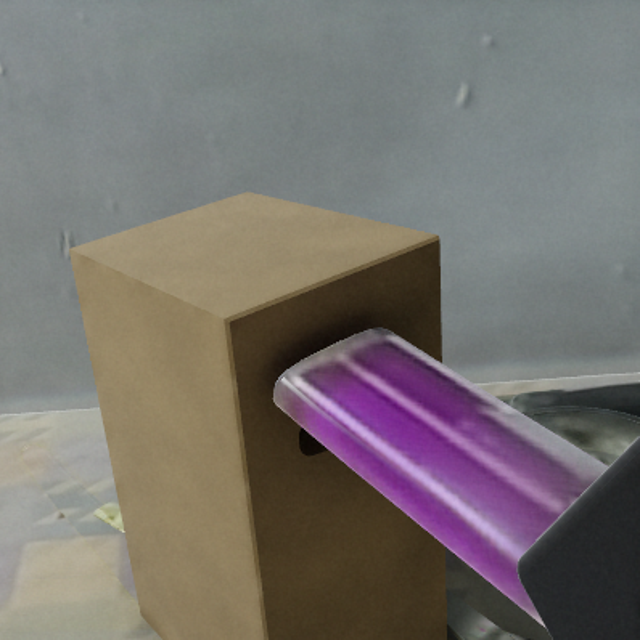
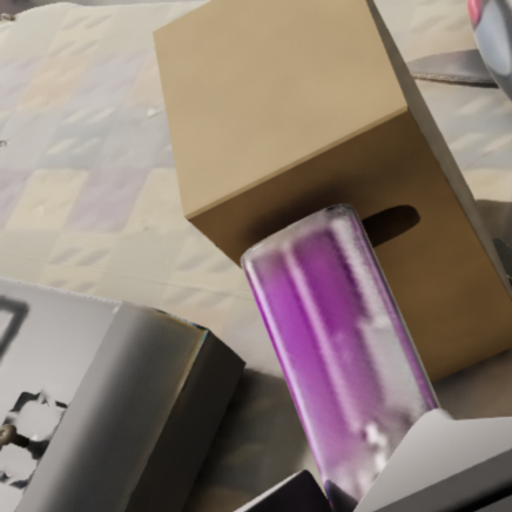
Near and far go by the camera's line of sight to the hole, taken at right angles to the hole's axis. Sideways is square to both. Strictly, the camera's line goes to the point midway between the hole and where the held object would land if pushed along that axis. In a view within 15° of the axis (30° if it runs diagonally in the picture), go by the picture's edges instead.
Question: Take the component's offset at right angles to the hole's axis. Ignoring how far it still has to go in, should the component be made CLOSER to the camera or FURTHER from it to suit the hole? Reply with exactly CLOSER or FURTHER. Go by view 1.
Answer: FURTHER
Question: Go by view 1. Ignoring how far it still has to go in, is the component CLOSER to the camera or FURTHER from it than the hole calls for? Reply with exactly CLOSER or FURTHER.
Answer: CLOSER
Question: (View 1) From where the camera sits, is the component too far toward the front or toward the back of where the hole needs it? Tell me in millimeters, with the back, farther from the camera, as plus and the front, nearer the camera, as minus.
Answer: -14.9 mm
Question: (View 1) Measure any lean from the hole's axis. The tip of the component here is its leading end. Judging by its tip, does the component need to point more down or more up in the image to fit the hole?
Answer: down
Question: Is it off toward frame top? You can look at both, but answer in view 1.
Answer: Yes
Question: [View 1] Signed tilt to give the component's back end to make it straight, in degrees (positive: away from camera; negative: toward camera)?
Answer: -9.7°
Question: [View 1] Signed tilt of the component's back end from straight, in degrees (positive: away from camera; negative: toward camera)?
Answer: +9.7°
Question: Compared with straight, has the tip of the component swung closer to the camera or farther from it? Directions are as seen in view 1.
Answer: closer
